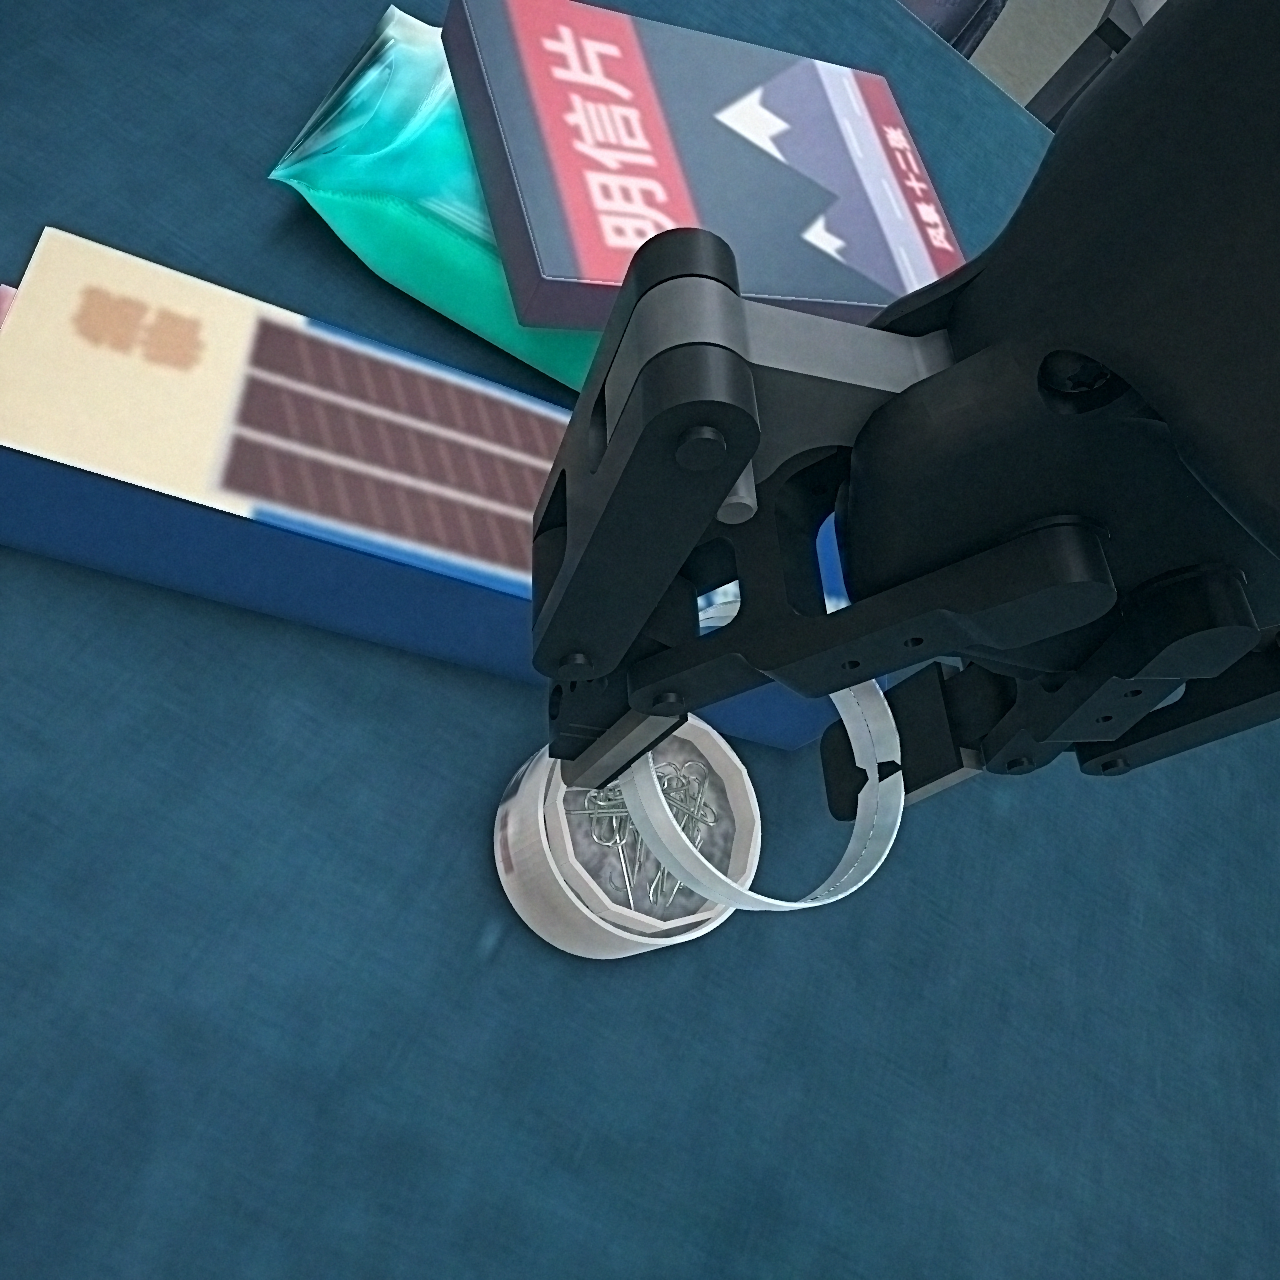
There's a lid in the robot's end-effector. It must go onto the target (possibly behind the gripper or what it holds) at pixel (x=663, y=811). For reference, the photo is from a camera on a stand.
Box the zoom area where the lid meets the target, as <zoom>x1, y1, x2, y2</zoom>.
<zoom>500, 600, 1060, 1160</zoom>
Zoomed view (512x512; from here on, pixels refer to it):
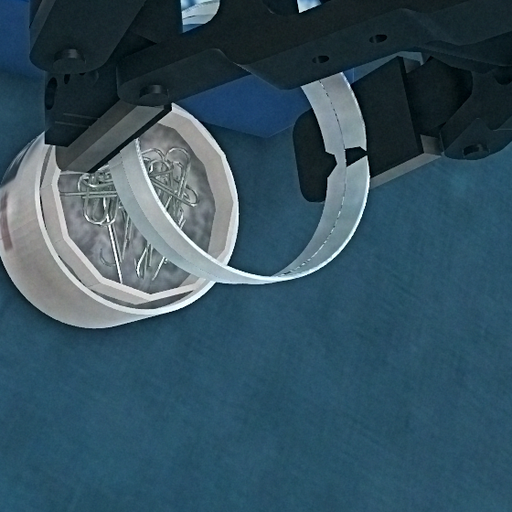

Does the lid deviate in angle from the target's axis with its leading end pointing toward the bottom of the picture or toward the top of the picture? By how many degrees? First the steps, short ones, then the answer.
Leading end at (223, 147)
10 mm back along its center line: (249, 136)
If it were straight, that would be at (247, 134)
The difference has a component of 2.4 px toward the bottom of the picture
At about 4.9 px/mm, that's 2.4 / 4.9 = 0.5 mm
Its tail end leans asin(0.5 / 10) = 3° that way, so its leading end points toward the top of the picture
=> up, 3 deg

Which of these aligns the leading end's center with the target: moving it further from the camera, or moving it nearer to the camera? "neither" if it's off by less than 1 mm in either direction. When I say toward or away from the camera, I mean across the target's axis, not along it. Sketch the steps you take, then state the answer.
Leading end at (223, 147), target at (149, 193)
Gap along the axis ≈ 34.1 mm
Pushed straight on, it lands at (153, 183)
Its miss has a component of 8.4 px further from the camera
Scale that way ≈ 3.54 px/mm
Offset = 8.4 / 3.54 = 2.4 mm
=> nearer

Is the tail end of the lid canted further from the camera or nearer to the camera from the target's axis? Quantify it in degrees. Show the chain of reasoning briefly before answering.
Leading end at (223, 147)
10 mm back along its center line: (249, 136)
If it were straight, that would be at (247, 134)
The difference has a component of 1.6 px further from the camera
At about 3.91 px/mm, that's 1.6 / 3.91 = 0.4 mm
Its tail end leans asin(0.4 / 10) = 2° that way, so its leading end points nearer to the camera
=> further, 2 deg

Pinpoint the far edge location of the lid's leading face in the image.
(310, 103)

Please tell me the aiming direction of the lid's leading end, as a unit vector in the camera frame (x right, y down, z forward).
[-0.47, 0.33, 0.82]

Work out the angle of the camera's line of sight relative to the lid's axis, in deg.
37 deg
